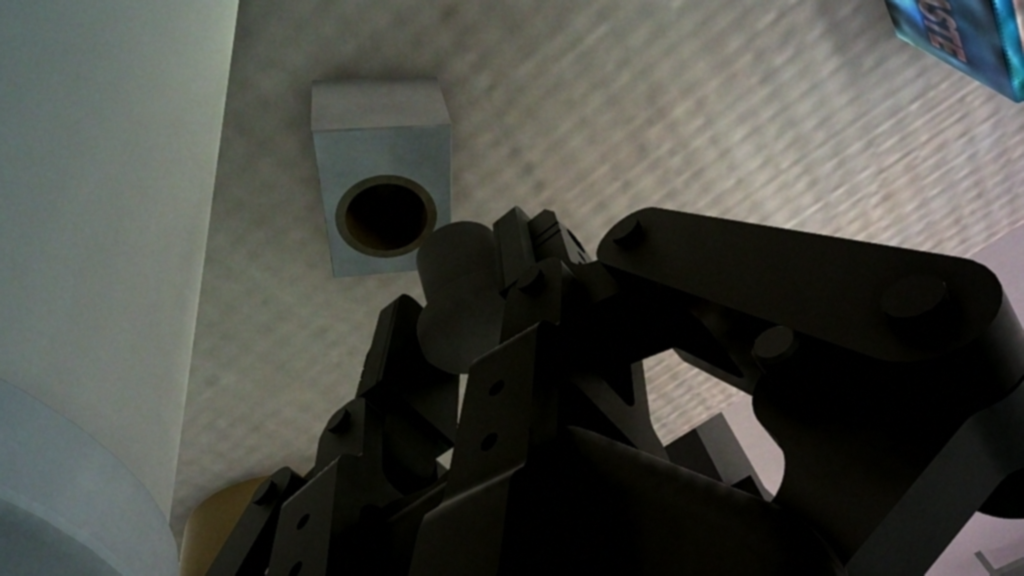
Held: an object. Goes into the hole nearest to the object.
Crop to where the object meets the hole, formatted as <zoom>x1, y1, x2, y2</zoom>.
<zoom>270, 110, 610, 450</zoom>
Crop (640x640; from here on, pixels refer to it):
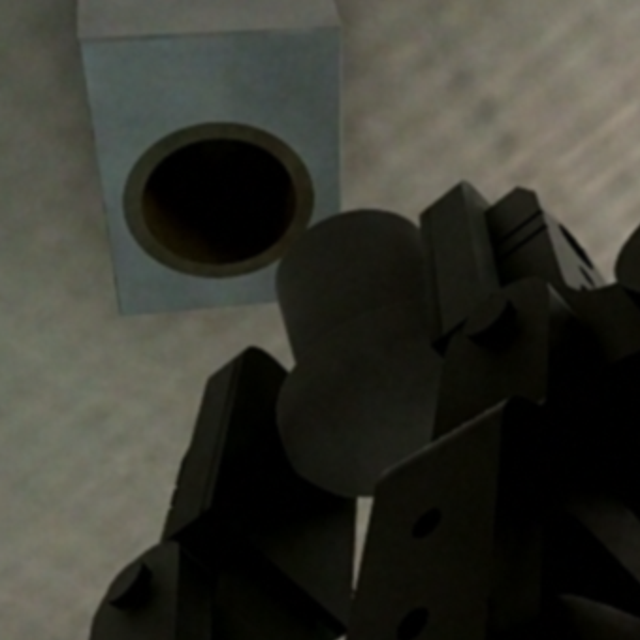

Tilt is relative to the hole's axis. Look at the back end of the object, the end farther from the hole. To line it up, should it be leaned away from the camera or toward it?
Toward it

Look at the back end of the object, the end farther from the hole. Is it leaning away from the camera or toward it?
Away

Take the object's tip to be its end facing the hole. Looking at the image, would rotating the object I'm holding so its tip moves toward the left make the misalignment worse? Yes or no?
Yes

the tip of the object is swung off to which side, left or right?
left

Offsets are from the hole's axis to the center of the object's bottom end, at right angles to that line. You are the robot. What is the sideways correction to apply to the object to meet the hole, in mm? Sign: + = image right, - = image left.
-16 mm

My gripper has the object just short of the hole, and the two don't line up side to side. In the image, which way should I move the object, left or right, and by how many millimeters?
Left, 16 mm

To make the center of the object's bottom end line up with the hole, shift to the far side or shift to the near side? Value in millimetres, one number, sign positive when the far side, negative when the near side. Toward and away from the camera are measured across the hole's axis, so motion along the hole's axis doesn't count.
6
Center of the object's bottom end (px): [351, 265]
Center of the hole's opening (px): [220, 203]
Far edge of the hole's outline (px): [233, 263]
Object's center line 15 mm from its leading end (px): [382, 346]
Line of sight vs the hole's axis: 34.8°
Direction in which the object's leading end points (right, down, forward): [-0.31, -0.71, 0.63]
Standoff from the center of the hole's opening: 27 mm
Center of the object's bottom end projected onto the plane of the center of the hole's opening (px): [323, 154]
